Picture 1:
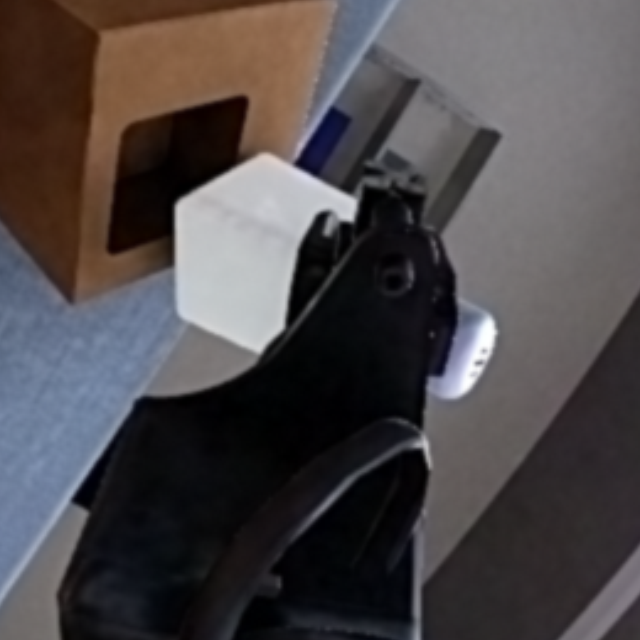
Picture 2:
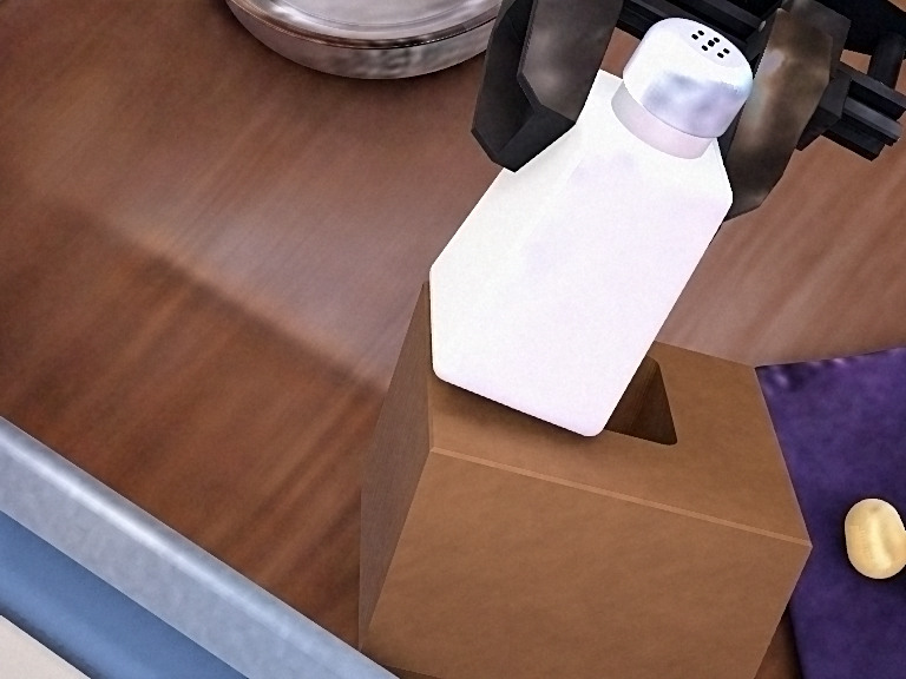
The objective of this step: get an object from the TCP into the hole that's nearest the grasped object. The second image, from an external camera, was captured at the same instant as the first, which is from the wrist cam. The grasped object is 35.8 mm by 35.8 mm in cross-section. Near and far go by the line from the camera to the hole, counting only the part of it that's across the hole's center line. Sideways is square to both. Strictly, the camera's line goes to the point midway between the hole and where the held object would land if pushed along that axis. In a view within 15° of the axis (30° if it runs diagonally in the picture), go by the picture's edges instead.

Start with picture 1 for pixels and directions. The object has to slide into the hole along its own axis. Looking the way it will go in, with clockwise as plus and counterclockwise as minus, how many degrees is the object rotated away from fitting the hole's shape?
-4°

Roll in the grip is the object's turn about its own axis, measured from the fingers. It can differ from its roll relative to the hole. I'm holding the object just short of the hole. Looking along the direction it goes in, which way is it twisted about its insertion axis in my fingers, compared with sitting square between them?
Counterclockwise

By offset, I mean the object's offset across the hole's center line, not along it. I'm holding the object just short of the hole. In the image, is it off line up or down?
down

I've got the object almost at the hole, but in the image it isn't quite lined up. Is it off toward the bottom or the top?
bottom

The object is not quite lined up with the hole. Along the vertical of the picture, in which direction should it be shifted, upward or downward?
Upward

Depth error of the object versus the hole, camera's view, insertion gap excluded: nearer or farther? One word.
farther

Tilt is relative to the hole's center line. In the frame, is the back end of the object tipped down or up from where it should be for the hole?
up

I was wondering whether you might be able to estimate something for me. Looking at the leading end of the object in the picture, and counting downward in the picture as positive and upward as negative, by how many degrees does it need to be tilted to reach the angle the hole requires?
-13°
